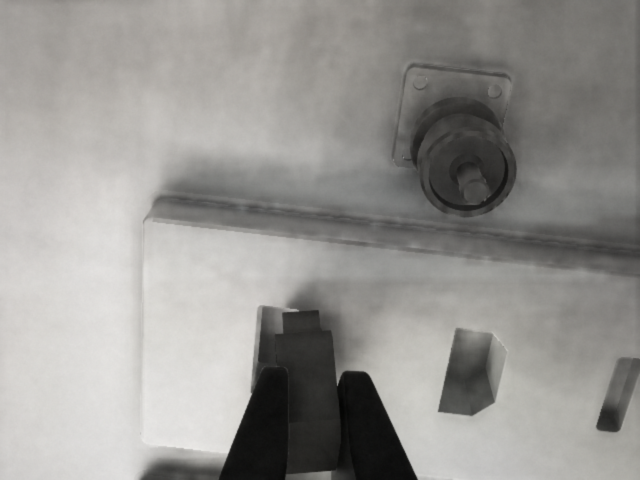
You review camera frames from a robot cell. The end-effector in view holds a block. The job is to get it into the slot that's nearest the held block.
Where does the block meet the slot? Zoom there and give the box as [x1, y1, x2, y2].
[220, 260, 430, 470]
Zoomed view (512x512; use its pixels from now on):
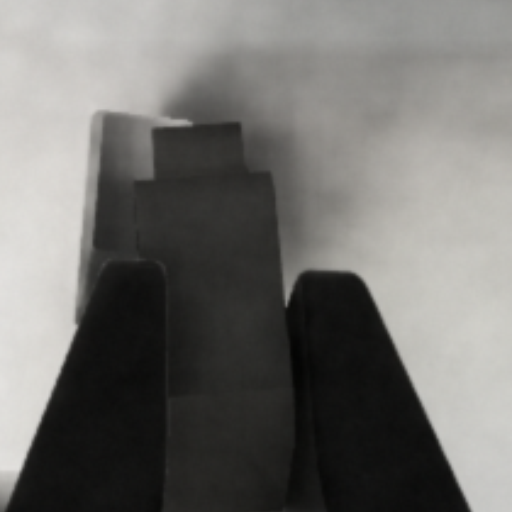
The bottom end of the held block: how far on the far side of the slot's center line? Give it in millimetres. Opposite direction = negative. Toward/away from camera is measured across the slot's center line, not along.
-1.2
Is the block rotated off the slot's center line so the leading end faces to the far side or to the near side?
Far side
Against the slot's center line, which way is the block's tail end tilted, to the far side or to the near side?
Near side
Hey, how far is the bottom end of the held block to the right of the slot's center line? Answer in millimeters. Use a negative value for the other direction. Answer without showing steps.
5.2
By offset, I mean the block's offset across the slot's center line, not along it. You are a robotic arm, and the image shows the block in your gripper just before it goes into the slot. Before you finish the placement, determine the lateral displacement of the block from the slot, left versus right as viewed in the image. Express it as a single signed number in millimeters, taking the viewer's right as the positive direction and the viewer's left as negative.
+5.2 mm
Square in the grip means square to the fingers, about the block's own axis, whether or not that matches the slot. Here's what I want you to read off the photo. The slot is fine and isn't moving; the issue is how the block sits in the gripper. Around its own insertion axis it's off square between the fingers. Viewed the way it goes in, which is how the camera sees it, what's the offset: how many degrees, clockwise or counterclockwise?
9 degrees counterclockwise
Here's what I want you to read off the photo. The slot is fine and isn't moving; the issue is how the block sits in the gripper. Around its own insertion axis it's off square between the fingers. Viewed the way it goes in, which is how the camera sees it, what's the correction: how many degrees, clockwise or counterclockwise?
9 degrees clockwise
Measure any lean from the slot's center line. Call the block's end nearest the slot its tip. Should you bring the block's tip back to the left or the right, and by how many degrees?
The right, 7°
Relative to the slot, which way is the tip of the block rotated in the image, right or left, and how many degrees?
Left, 7 degrees
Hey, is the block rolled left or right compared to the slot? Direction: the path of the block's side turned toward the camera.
Left
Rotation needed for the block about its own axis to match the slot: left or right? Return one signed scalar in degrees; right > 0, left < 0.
8
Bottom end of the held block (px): (201, 232)
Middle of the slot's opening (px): (132, 227)
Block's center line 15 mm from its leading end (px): (213, 352)
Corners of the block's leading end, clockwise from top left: (151, 127), (240, 121), (248, 330), (164, 336)
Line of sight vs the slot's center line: 34°
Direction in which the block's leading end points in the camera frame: [-0.08, -0.41, 0.91]
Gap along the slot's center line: 1.1 mm
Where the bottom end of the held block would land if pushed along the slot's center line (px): (202, 224)
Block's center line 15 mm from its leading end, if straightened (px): (186, 354)
